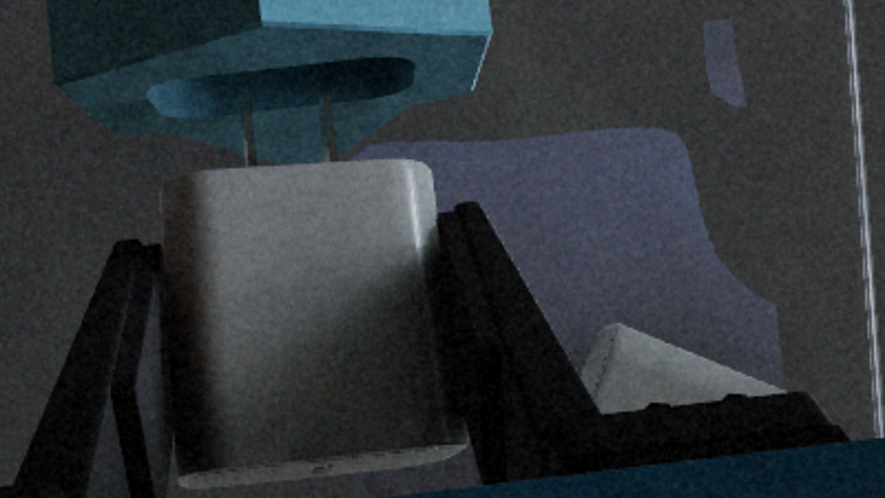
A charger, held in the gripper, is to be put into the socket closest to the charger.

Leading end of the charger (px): (285, 99)

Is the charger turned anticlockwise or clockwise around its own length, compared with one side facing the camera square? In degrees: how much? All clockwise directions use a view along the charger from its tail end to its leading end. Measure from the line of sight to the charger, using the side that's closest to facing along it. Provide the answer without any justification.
6.5° clockwise
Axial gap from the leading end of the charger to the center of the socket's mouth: 3 mm

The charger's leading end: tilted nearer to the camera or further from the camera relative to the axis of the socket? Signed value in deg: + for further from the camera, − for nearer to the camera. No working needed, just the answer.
9.1
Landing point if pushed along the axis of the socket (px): (283, 81)
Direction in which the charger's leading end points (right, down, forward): [-0.12, -0.94, 0.31]
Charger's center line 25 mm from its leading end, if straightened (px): (301, 252)
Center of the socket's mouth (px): (283, 89)

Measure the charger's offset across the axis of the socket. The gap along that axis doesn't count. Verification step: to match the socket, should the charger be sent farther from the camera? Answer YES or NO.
YES

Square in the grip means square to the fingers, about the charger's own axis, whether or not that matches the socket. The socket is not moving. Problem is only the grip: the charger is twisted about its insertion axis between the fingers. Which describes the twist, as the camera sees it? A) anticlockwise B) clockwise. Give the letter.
B

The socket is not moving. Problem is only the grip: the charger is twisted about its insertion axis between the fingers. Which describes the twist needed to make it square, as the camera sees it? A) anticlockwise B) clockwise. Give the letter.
A

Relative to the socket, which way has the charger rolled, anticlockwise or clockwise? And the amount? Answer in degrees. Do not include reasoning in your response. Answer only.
9.7° clockwise

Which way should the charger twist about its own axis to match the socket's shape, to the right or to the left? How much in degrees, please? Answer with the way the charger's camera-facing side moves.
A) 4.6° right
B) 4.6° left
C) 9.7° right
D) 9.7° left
D
